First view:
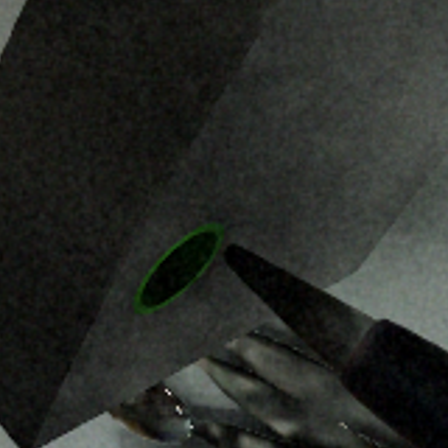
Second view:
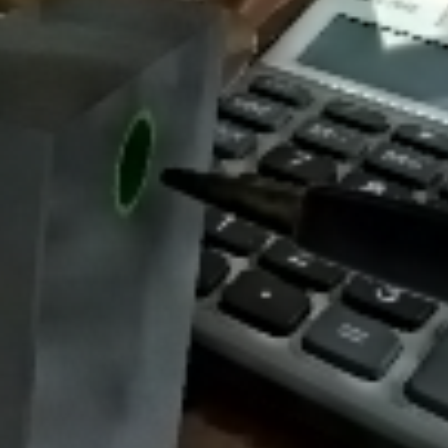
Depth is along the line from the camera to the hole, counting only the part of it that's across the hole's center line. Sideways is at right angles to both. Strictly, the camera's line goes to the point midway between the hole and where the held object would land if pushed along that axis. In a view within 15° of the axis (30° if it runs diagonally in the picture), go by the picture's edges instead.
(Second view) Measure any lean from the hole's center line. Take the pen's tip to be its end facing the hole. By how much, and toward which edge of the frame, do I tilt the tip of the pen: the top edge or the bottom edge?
3° toward the bottom edge
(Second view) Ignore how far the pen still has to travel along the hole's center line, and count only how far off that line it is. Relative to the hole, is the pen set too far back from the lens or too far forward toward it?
Too far back from the lens, 4.8 mm.
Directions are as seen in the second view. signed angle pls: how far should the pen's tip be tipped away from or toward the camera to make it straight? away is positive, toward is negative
+7°
